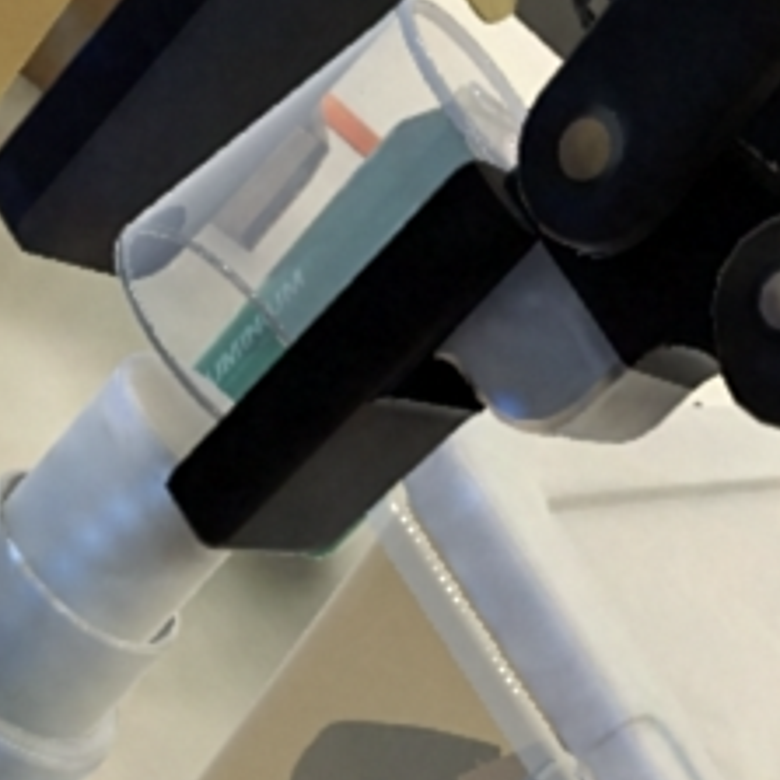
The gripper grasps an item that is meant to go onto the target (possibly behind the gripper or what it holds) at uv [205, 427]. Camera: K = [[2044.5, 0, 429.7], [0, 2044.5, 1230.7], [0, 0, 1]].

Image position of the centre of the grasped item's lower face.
[225, 351]

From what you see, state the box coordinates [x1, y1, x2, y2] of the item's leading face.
[114, 226, 328, 473]

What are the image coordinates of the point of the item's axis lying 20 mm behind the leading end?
[384, 193]

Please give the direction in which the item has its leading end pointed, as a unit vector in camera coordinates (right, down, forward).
[-0.73, 0.44, 0.53]

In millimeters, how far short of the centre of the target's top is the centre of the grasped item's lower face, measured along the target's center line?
3.5 mm

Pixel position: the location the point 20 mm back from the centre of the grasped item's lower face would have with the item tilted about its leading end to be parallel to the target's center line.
[373, 181]

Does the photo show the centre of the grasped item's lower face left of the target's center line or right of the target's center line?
Left

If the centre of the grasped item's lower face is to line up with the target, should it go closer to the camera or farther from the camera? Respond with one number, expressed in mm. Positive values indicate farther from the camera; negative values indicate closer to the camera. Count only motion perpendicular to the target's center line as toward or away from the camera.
-6.8
